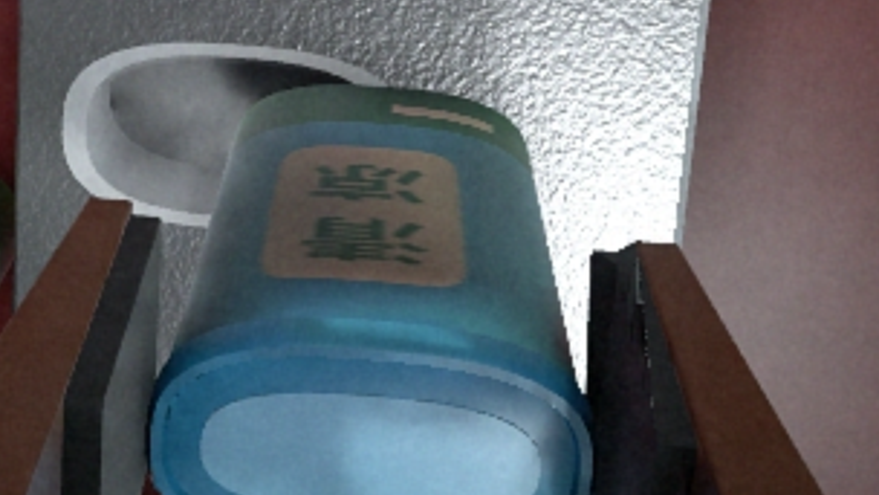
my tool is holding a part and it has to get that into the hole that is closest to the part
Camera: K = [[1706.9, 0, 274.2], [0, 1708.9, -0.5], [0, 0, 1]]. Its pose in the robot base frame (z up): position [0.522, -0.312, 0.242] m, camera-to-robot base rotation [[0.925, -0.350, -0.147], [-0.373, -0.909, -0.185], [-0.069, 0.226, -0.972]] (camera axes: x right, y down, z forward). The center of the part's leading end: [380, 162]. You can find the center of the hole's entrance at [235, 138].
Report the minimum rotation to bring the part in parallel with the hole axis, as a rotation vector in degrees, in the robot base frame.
[-1, 1, 0]

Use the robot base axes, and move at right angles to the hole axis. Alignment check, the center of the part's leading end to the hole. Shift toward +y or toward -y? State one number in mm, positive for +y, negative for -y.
9.4

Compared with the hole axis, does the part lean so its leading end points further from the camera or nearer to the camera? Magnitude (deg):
1 degree nearer

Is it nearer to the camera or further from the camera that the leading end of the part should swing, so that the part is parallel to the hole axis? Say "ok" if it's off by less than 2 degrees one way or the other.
ok
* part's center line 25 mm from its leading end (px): [377, 234]
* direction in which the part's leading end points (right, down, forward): [0.07, -0.25, 0.97]
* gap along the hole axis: 1.7 mm
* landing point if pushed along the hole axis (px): [380, 158]
